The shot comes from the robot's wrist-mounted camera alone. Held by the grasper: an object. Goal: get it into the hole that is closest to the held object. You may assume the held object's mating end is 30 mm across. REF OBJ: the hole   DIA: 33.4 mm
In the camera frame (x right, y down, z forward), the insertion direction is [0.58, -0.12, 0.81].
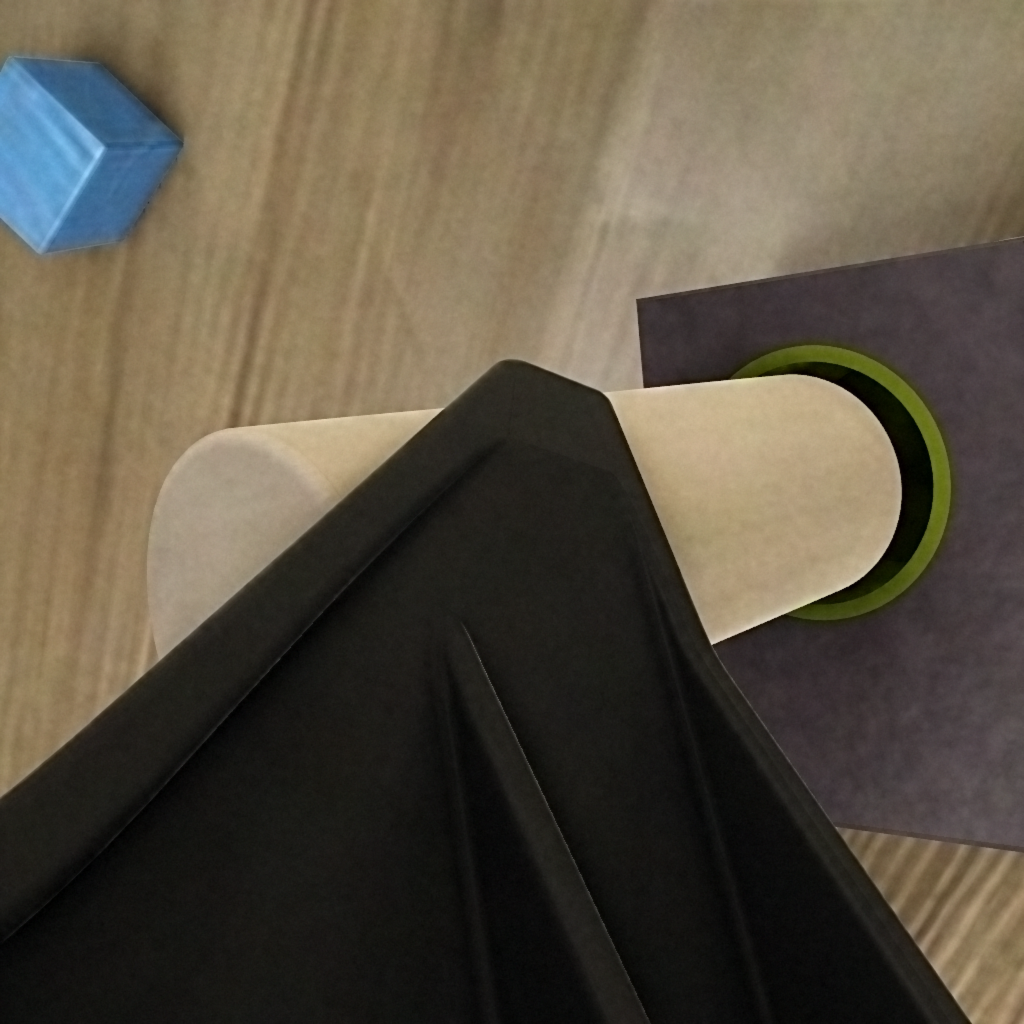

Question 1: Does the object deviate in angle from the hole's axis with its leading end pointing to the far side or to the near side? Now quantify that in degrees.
6 degrees to the near side

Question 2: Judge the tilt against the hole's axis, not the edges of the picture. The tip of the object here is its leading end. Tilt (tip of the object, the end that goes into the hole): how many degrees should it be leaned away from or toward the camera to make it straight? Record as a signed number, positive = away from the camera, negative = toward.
6°

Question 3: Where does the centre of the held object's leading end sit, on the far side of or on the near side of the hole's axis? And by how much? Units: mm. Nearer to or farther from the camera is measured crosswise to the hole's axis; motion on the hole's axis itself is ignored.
0 mm

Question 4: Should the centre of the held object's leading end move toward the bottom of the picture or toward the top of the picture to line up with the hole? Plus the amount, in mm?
0 mm

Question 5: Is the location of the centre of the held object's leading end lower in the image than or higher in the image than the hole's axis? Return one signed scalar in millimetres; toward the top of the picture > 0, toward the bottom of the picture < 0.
0

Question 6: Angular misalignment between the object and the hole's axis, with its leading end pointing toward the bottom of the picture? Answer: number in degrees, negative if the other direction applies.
0

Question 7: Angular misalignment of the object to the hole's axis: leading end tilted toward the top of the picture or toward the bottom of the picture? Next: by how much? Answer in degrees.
0 degrees

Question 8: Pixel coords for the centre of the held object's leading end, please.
[796, 485]

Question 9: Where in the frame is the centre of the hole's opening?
[809, 484]

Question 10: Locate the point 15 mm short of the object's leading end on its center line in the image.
[740, 500]

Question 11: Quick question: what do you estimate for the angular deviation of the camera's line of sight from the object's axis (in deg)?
28

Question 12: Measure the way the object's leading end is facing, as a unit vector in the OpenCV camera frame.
[0.66, -0.14, 0.74]

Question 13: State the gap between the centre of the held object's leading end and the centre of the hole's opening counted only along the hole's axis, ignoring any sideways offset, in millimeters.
4

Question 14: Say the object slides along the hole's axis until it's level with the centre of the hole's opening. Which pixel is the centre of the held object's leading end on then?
[808, 482]
